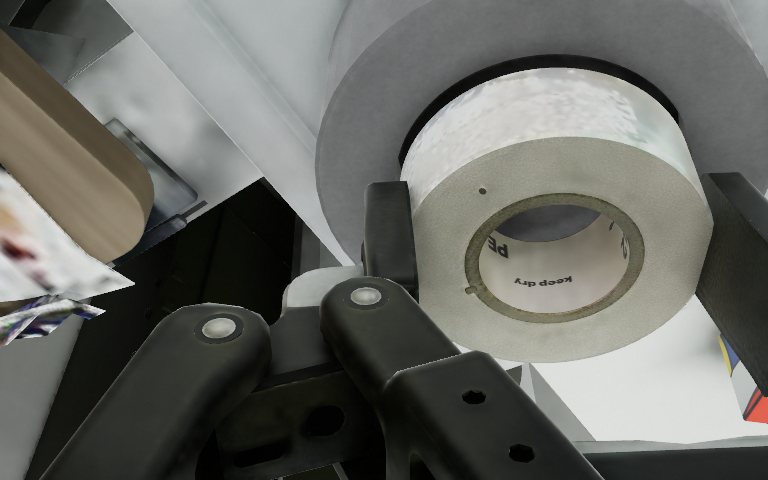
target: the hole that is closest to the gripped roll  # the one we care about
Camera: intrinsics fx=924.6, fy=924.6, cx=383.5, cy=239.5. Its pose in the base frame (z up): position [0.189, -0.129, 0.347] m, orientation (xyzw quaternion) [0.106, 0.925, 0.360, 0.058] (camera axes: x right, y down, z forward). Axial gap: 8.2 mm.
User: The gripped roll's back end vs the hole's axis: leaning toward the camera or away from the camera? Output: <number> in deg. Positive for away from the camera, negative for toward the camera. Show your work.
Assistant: If it were straight, the gripped roll would be seen about 40° from end-on
It's seen about 39° from end-on
Its back end leans 40 - 39 = 1° toward the camera, so its leading end points away from the camera
Answer: -1
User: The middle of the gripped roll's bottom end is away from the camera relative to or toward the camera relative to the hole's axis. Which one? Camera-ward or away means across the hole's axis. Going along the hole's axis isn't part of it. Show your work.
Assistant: Leading end at (542, 190), hole at (541, 181)
Gap along the axis ≈ 8.2 mm
Pushed straight in, it lands at (538, 164)
Its miss has a component of 17.1 px toward the camera
Scale that way ≈ 3.92 px/mm
Offset = 17.1 / 3.92 = 4.4 mm
Answer: toward
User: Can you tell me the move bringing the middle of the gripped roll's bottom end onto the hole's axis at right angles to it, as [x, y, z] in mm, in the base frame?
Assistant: [0.0, 4.4, 0.0]
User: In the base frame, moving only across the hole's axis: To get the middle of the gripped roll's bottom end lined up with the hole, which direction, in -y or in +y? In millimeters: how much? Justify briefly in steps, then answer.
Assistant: Move right ≈ 0.0 mm, along [-1.00, 0.01, 0.00]
Move away from the camera ≈ 4.4 mm, along [0.01, 1.00, 0.00]
y: 0.0 × 0.01 + 4.4 × 1.0 = 4.4 mm
Answer: +y, 4.4 mm
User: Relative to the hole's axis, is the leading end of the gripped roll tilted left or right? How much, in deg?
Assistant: 0 degrees
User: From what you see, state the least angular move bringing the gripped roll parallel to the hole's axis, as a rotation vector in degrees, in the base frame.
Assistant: [-1, 0, 0]
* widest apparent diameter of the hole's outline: 298 px
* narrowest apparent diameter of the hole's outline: 226 px
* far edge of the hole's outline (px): (556, 281)
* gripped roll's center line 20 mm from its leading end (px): (553, 262)
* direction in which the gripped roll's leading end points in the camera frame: [0.03, -0.67, 0.75]
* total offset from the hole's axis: 4.4 mm
